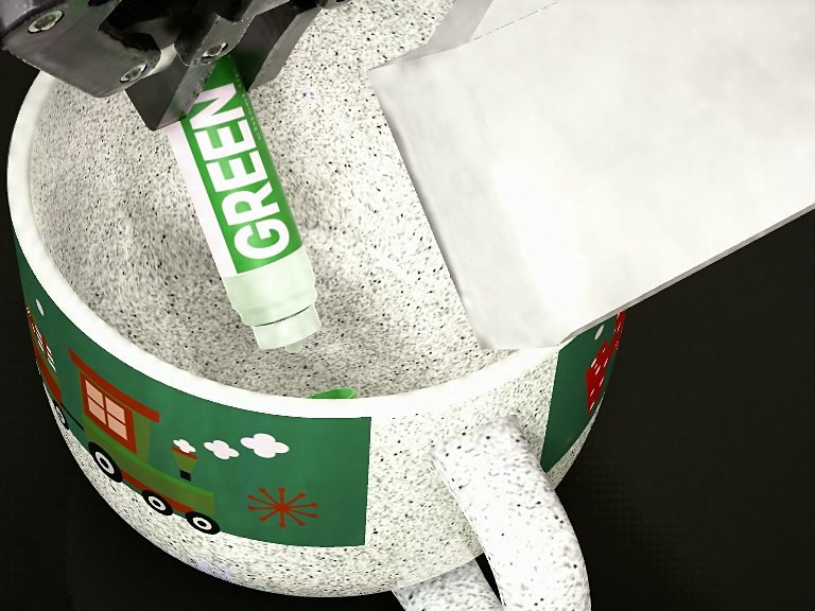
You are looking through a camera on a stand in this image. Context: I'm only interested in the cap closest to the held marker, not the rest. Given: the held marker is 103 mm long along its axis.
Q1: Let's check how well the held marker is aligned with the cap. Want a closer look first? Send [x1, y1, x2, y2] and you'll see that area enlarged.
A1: [150, 140, 560, 550]
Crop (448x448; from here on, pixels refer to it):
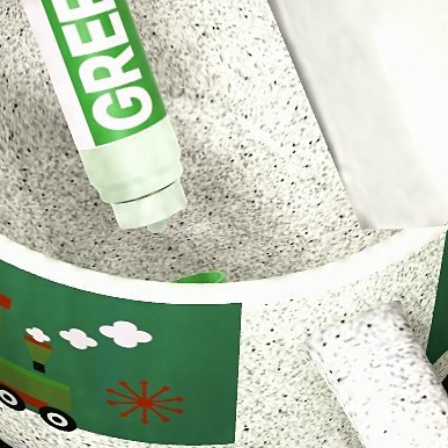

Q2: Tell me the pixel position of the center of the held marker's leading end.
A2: [160, 232]

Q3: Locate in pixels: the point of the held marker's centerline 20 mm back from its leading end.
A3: [123, 133]

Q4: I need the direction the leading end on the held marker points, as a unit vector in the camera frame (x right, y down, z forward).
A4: [0.33, 0.91, 0.24]

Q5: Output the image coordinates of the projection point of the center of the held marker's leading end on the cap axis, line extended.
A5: [167, 228]

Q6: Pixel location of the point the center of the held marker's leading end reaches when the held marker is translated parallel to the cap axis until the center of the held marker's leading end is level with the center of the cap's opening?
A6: [178, 290]

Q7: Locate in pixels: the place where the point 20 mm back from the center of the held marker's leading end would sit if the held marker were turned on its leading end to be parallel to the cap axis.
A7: [128, 131]

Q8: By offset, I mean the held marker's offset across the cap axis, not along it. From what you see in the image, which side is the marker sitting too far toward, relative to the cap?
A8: The left

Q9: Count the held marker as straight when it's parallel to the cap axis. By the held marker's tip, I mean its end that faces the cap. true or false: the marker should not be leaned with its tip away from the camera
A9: true

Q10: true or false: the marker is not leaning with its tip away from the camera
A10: false

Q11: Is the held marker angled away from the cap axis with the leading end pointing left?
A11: no

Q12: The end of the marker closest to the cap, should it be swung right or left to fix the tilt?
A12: It should be swung left.

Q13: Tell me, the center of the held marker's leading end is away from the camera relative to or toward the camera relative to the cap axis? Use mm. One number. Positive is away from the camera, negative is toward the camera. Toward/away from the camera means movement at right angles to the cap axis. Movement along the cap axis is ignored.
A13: -1.2

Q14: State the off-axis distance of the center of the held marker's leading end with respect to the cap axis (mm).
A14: 1.9
